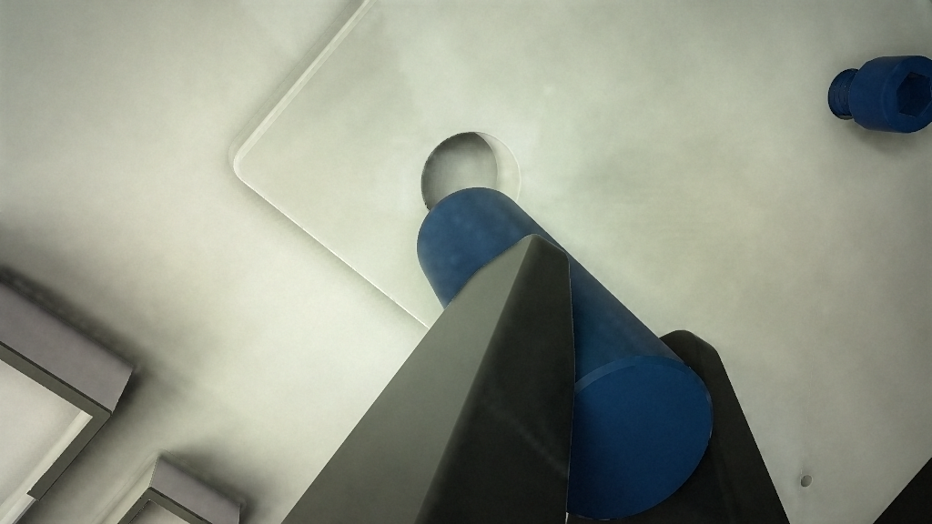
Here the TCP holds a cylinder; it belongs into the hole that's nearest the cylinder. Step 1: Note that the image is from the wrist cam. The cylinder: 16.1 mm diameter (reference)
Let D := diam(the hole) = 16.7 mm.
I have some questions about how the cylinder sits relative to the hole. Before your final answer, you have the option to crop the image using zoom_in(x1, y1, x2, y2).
zoom_in(240, 0, 740, 500)
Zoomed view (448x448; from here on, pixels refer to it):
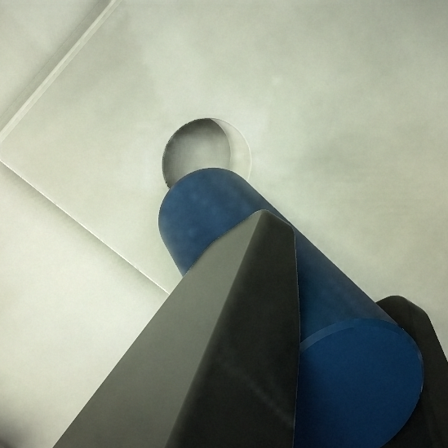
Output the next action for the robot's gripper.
Tilt the cylinder's back end 8 degrees up in the image, pivoting on its leading end. Shift the cylinder 5.3 mm right and 5.2 mm up in the image. Then push it straight in.
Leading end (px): (208, 216)
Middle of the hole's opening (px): (207, 164)
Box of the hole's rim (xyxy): [162, 118, 250, 208]
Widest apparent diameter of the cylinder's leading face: 103 px
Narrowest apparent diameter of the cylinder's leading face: 93 px
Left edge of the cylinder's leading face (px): (157, 219)
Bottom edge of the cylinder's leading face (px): (206, 263)
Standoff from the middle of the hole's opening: 21.7 mm
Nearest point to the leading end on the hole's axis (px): (241, 182)
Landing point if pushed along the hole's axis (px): (179, 192)
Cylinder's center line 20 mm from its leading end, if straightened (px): (246, 247)
